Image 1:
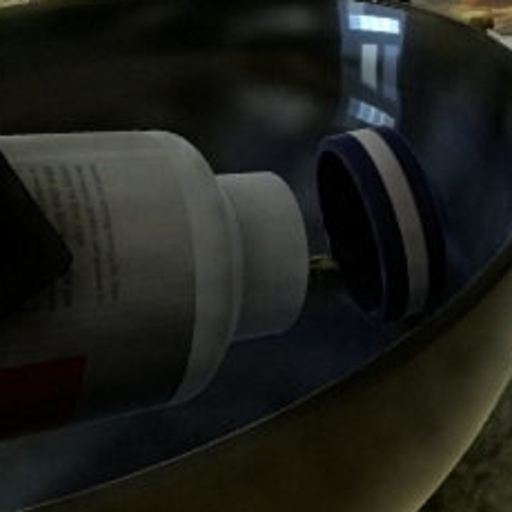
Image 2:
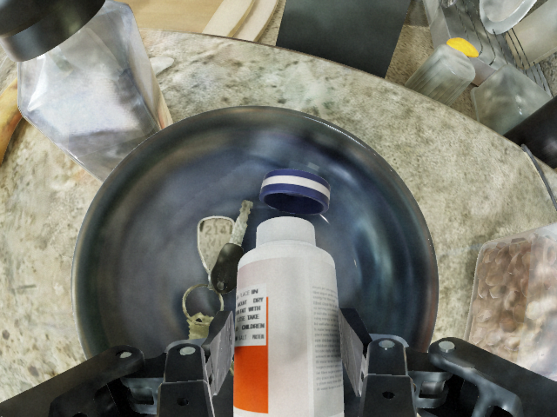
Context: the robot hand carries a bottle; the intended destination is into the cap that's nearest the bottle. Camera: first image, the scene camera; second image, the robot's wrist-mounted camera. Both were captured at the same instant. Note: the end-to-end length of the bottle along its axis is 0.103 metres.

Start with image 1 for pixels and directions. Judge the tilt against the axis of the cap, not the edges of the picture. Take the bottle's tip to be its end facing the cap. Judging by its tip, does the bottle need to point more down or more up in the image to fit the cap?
up
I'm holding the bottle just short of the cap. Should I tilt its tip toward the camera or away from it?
Toward the camera.
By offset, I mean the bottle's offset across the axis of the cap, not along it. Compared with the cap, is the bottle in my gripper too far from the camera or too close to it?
It's too far from the camera.
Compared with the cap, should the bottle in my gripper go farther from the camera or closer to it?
It should go closer to the camera.
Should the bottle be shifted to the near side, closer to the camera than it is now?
Yes
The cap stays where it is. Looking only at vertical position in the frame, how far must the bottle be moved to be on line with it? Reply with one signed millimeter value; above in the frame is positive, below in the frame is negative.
-1.0 mm
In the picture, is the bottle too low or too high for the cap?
It's too high in the picture.
